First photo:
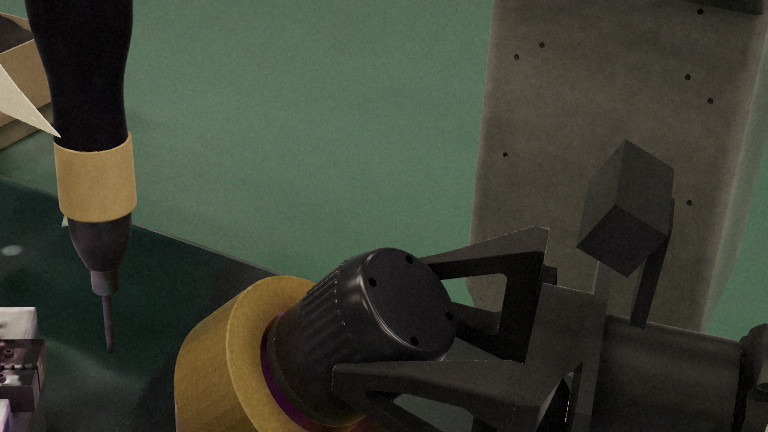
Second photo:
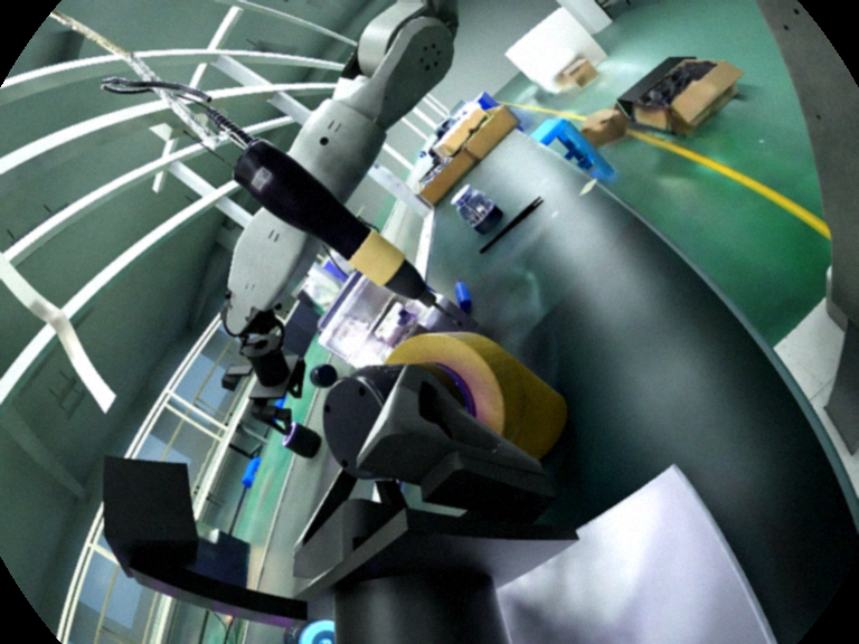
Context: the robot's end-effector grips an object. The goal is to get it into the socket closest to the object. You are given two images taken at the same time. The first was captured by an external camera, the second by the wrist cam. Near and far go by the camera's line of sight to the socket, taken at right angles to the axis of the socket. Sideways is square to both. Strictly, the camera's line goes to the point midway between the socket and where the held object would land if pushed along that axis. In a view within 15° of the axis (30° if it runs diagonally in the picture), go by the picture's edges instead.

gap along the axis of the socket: 0.0022 m
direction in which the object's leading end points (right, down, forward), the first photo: [-0.62, 0.51, 0.59]
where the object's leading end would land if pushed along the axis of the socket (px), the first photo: (316, 369)
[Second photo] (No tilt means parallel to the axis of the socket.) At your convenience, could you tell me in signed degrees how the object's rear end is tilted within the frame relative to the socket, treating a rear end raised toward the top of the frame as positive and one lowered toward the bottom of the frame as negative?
+3°
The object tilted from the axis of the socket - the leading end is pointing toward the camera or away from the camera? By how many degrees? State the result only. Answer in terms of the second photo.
toward, 1 degree
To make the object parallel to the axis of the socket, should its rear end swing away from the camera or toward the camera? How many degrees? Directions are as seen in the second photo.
toward, 1 degree
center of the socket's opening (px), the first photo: (315, 372)
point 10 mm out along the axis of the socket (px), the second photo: (423, 413)
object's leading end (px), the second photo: (431, 409)
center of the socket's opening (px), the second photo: (432, 409)
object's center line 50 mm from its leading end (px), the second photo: (373, 424)
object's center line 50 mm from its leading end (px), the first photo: (390, 315)
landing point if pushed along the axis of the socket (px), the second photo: (433, 408)
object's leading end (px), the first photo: (319, 367)
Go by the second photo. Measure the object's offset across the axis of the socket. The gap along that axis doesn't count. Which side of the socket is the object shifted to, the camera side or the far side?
The camera side, 1.2 mm.
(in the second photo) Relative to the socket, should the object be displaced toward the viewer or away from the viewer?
Away from the viewer
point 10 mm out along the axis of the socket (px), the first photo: (329, 363)
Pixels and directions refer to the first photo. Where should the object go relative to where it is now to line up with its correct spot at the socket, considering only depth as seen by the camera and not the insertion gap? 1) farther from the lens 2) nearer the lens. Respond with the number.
2
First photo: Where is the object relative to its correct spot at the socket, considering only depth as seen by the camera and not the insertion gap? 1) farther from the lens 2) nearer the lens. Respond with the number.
1
